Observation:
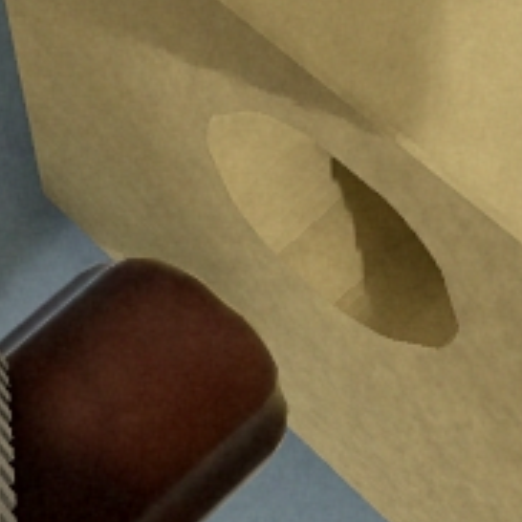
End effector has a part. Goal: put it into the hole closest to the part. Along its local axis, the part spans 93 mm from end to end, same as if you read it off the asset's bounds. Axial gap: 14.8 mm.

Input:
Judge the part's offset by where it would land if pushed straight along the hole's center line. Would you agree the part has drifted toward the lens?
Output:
No
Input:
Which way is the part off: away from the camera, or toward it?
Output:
away
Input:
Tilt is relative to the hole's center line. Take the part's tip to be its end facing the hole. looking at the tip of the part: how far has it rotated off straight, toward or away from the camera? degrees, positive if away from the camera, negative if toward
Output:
+11°
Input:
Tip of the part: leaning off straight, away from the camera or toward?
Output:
Away
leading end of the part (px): (207, 332)
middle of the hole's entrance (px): (324, 231)
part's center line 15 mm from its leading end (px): (102, 427)
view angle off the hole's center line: 70 deg
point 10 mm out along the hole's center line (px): (248, 297)
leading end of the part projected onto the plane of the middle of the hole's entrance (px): (317, 235)
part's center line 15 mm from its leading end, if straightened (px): (96, 430)
